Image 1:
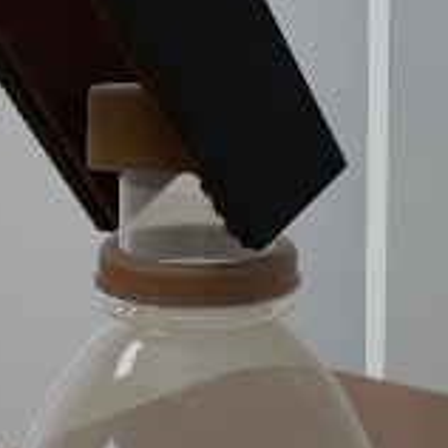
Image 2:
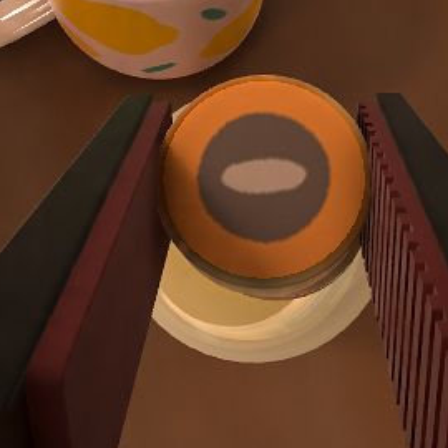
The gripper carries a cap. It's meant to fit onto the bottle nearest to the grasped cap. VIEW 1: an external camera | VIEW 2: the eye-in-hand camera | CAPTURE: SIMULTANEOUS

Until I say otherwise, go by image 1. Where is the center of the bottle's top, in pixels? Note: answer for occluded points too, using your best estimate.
(198, 244)

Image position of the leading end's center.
(184, 167)

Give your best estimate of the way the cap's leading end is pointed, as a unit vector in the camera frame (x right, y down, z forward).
[-0.01, 1.00, 0.07]

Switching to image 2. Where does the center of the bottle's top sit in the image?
(280, 202)

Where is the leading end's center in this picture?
(264, 193)

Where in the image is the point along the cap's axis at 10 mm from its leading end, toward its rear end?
(264, 181)

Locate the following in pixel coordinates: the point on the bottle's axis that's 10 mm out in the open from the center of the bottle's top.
(288, 196)

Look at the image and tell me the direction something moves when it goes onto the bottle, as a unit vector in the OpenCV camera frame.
[-0.10, 0.18, 0.98]

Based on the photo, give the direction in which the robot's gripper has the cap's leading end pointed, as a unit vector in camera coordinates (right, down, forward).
[0.01, 0.27, 0.96]

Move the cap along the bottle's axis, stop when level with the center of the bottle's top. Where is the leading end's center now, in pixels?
(257, 201)

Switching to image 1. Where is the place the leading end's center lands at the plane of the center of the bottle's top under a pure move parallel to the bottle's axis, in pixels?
(184, 239)

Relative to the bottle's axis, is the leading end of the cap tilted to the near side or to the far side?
near side

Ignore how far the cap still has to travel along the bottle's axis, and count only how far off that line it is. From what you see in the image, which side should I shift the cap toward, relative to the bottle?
The right

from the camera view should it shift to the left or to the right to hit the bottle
to the right

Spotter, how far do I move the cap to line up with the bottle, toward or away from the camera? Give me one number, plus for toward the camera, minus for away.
+3 mm

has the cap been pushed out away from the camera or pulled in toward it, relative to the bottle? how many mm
pushed out away from the camera, 3 mm

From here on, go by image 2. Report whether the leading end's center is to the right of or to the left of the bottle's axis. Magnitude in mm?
left, 4 mm
